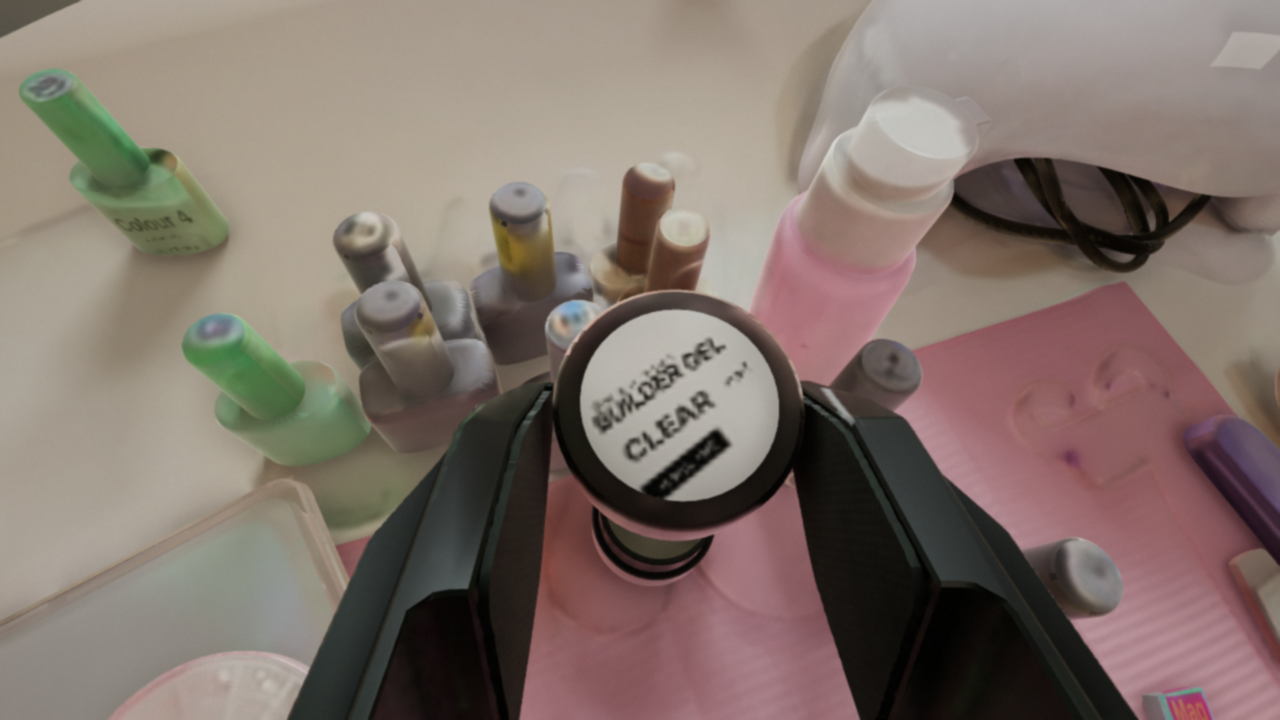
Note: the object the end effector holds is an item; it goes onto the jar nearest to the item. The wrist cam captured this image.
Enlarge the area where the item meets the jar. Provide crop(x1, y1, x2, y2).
crop(420, 300, 820, 700)
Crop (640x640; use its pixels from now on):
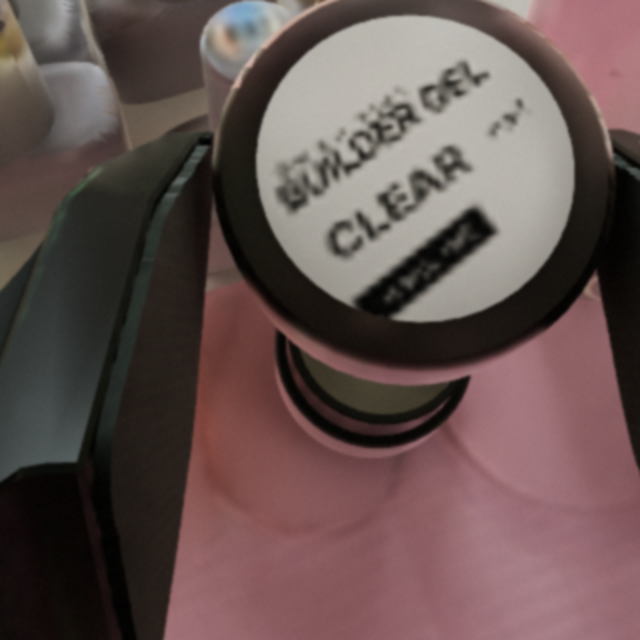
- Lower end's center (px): [404, 203]
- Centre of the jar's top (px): [381, 325]
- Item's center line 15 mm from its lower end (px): [417, 162]
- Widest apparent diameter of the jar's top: 192 px
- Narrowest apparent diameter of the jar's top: 184 px
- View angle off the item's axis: 14.7 deg
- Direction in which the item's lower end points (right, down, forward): [-0.03, 0.35, 0.94]
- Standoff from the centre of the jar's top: 71 mm
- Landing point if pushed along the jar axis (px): [349, 351]
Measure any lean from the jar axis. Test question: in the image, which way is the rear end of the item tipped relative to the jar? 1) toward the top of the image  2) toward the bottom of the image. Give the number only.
2
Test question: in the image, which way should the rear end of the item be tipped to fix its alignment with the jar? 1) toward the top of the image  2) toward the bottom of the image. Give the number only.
1
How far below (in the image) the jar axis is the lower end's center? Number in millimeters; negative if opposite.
5
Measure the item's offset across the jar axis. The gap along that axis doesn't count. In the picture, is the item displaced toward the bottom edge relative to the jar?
Yes
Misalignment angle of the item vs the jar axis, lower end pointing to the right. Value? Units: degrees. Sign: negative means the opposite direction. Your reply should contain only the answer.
3.2
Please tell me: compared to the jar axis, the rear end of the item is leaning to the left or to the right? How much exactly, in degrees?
Left, 3.2 deg
